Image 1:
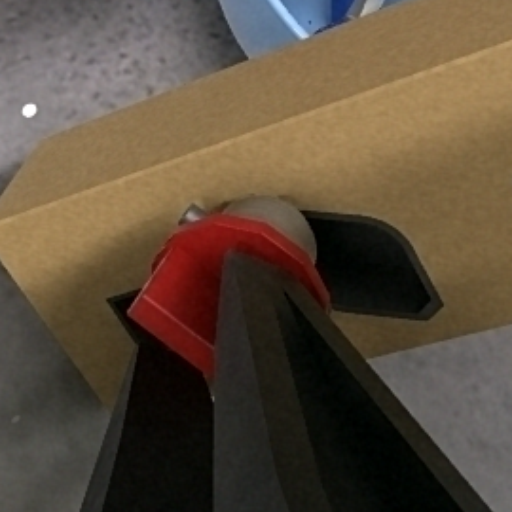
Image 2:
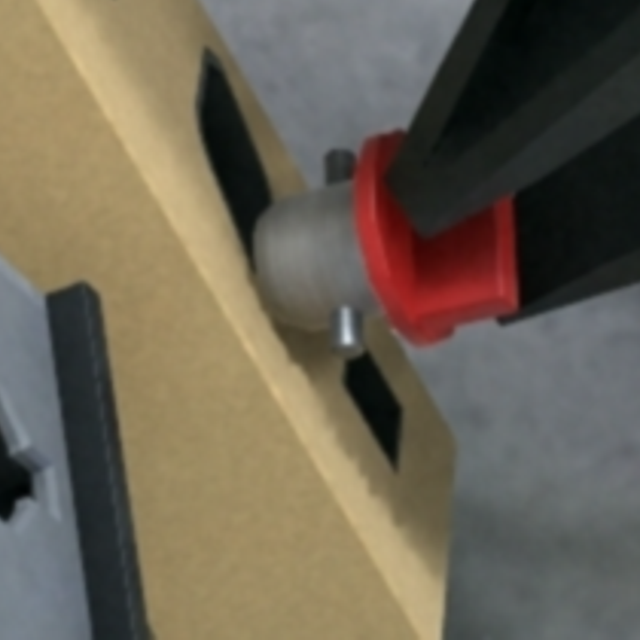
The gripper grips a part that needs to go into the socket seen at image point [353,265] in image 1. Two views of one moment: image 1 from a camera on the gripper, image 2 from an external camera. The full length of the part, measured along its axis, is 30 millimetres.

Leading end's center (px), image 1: (270, 232)
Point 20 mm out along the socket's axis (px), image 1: (348, 359)
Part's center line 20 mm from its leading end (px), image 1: (232, 310)
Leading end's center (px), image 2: (276, 268)
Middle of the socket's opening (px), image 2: (236, 164)
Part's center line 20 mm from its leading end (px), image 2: (426, 233)
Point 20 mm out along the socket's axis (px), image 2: (380, 104)
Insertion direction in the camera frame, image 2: [-0.90, 0.37, 0.24]
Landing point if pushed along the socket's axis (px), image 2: (263, 273)
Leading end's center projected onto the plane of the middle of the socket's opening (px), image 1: (271, 225)
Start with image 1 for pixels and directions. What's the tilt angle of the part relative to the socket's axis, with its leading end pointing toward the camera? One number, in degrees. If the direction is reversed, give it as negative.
-5
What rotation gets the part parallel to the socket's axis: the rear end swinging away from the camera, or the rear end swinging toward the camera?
Away
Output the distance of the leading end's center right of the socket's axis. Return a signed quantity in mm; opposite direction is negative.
-14.1
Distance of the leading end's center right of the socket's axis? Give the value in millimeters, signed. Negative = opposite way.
-14.1
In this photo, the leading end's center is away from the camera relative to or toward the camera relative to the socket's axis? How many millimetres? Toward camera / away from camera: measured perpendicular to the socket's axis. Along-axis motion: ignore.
5.6 mm toward
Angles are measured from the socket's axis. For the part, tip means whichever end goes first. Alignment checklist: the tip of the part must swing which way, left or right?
left
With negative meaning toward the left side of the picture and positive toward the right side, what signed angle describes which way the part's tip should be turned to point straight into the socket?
-9°
